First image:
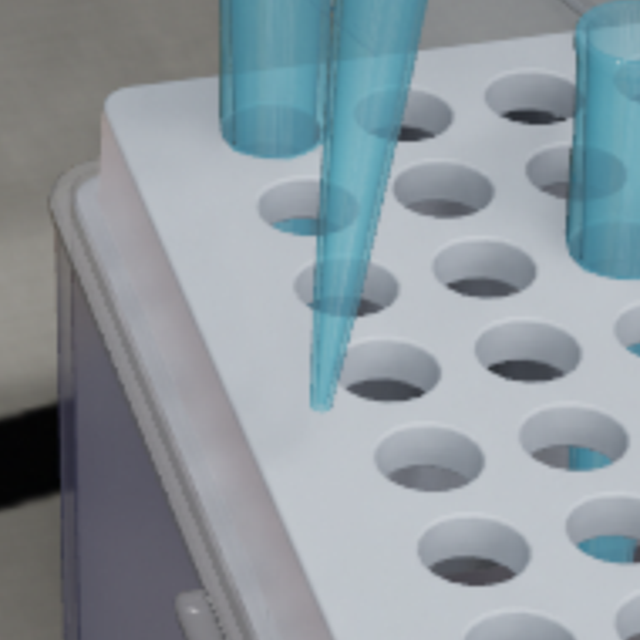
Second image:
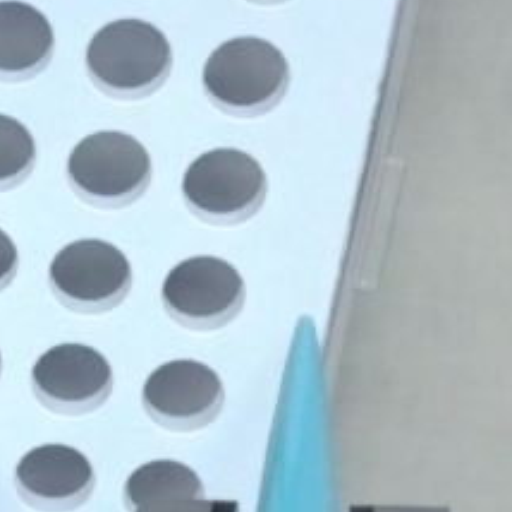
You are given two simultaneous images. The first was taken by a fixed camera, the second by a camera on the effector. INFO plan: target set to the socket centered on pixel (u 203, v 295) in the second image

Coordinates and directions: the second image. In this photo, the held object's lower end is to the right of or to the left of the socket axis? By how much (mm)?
8.9 mm right

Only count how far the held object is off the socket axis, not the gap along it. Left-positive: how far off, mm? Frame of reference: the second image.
-8.9 mm

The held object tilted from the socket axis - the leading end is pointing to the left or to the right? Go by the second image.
Right
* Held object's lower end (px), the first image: (320, 406)
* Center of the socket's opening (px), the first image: (429, 456)
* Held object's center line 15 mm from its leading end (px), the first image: (347, 222)
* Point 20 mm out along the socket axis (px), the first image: (444, 222)
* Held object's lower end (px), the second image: (305, 322)
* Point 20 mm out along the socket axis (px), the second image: (213, 387)
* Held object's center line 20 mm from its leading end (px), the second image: (301, 418)
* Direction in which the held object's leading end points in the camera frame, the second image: [0.12, -0.45, 0.89]
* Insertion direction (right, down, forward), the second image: [0.02, -0.45, 0.89]
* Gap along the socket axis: 7.3 mm
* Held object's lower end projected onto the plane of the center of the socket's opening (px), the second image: (299, 290)
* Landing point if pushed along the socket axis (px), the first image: (316, 490)
